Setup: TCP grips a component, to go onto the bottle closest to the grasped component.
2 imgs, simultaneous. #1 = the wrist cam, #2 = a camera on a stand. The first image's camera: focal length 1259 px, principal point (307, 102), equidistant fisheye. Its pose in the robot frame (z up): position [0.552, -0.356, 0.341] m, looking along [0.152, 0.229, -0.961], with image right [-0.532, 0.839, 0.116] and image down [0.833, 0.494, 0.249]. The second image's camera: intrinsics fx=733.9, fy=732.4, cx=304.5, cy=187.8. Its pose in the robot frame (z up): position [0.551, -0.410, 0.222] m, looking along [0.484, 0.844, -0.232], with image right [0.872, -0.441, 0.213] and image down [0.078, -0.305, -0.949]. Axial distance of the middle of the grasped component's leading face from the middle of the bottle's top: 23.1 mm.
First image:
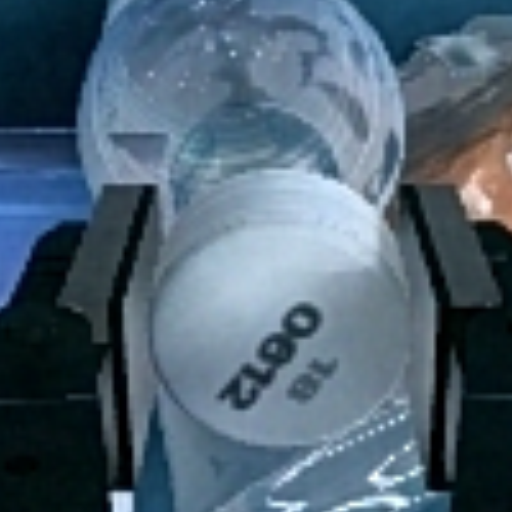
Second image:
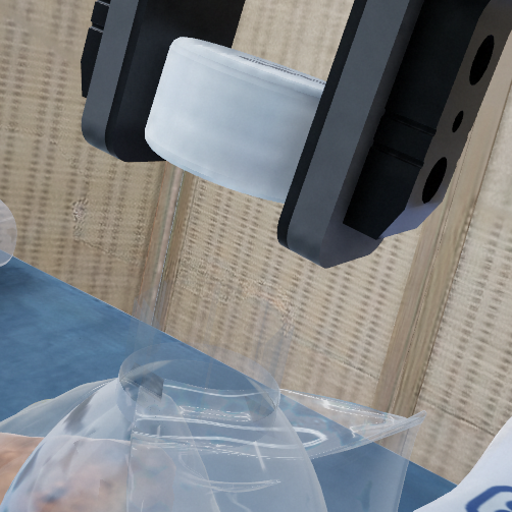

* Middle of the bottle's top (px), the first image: (262, 217)
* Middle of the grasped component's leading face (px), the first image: (279, 278)
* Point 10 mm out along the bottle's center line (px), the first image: (269, 242)
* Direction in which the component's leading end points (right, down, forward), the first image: [-0.03, -0.33, 0.94]
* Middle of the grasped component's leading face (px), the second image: (242, 170)
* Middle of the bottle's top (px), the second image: (215, 311)
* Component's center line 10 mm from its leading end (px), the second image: (263, 107)
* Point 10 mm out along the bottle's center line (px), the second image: (227, 252)
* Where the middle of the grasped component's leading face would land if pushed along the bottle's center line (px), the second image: (213, 311)
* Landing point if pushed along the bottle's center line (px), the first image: (263, 216)

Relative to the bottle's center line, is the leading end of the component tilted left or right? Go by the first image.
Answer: Right

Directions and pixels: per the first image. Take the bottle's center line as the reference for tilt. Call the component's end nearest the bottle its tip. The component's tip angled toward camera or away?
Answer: toward

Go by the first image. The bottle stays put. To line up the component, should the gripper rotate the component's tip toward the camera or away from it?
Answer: Rotate the tip 4° away from the camera.

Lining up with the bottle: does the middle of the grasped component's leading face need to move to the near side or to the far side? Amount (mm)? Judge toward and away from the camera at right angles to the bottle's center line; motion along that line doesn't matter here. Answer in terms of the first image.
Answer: 0.2 mm to the far side
